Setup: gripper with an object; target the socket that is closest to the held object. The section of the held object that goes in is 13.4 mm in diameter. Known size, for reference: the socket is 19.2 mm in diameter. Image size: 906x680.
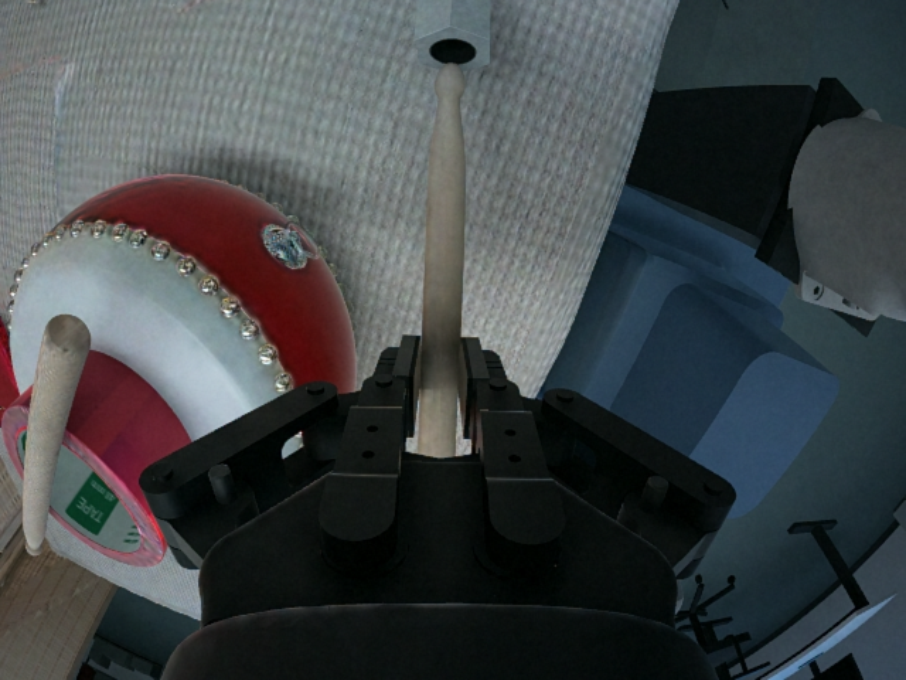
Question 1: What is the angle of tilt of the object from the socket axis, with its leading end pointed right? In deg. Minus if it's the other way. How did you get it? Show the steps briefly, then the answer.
Leading end at (451, 65)
50 mm back along its center line: (447, 164)
If it were straight, that would be at (445, 163)
The difference has a component of 1.9 px right
At about 2.48 px/mm, that's 1.9 / 2.48 = 0.8 mm
Its back end leans asin(0.8 / 50) = 1° that way, so its leading end points left
Answer: -1
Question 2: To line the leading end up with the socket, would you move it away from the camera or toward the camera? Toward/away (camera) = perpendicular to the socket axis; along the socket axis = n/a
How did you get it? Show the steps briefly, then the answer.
Leading end at (451, 65), socket at (452, 52)
Gap along the axis ≈ 5.2 mm
Pushed straight in, it lands at (451, 56)
Its miss has a component of 4.2 px away from the camera
Scale that way ≈ 1.28 px/mm
Offset = 4.2 / 1.28 = 3.3 mm
Answer: toward
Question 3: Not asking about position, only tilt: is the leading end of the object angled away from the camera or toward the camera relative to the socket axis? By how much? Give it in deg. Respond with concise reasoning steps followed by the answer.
If it were straight, the object would be seen about 54° from end-on
It's seen about 55° from end-on
Its back end leans 55 - 54 = 1° away from the camera, so its leading end points toward the camera
Answer: toward, 1°
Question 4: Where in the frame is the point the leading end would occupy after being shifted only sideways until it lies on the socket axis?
(452, 61)
